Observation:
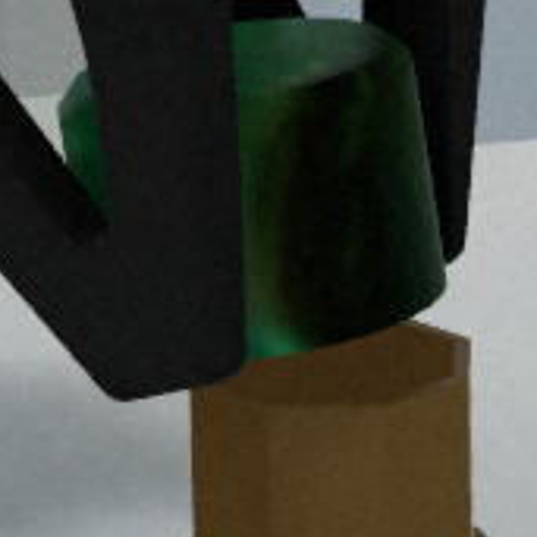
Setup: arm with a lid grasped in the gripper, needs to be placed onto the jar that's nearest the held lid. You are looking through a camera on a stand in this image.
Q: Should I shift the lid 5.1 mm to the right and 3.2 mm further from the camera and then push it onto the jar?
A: No. Swing the lid's top 6 degrees to the right and 3 degrees nearer to the camera, pivoting on its leading end. Then make that move, and guide it straight on.
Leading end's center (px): (271, 306)
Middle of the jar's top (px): (330, 357)
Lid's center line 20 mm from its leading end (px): (239, 91)
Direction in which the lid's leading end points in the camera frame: [0.14, 0.95, 0.27]
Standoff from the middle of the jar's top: 6.1 mm
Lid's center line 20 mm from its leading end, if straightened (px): (264, 92)
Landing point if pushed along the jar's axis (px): (273, 370)
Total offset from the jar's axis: 6.0 mm
